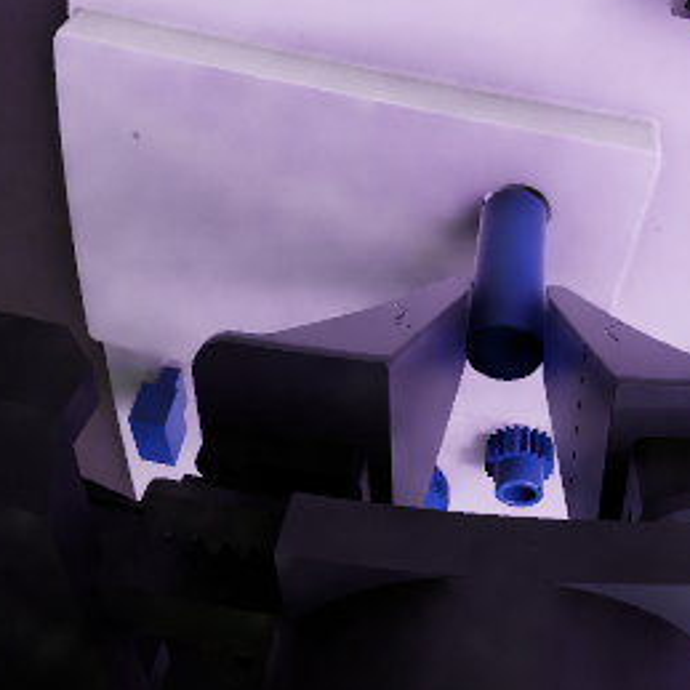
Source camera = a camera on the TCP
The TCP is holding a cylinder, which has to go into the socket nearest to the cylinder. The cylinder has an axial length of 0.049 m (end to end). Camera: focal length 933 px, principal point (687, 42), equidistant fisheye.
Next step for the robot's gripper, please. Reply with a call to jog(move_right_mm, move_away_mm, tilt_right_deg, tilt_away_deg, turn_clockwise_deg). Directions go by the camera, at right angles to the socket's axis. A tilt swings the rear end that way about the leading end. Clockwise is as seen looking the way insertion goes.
jog(0.4, 0.6, 1, 4, 0)
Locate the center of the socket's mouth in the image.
(515, 212)
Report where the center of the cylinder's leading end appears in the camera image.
(514, 214)
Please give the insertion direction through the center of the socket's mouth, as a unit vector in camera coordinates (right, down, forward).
[-0.12, -0.47, 0.87]
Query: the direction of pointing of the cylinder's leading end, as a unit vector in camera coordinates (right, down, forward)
[-0.12, -0.41, 0.90]
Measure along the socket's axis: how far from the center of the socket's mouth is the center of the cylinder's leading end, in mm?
1.7 mm
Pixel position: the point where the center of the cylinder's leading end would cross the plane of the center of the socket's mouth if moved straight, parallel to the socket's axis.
(514, 210)
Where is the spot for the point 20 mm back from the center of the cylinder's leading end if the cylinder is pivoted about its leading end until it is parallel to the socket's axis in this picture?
(511, 270)
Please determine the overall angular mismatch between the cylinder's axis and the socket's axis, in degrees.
4
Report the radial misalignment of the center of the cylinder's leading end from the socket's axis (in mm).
0.7
